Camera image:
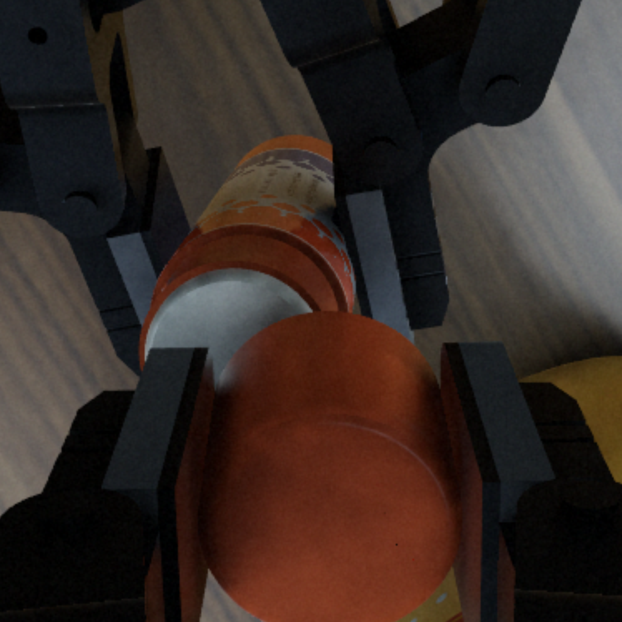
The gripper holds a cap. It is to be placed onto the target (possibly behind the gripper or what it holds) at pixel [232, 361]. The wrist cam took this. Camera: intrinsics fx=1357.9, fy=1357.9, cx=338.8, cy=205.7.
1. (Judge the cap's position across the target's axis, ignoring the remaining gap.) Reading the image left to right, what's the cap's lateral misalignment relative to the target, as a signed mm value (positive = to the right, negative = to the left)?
+13.0 mm
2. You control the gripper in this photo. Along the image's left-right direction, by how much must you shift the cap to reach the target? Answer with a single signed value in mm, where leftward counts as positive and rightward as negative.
+13.0 mm
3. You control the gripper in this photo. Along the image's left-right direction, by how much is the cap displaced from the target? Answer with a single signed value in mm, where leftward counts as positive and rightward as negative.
-13.0 mm
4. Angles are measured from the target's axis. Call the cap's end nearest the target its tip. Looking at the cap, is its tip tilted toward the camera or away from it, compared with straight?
toward
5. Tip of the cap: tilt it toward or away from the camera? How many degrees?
Away, 6°
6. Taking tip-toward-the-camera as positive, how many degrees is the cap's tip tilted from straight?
6 degrees
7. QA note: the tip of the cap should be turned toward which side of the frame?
Right
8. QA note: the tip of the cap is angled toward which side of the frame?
Left
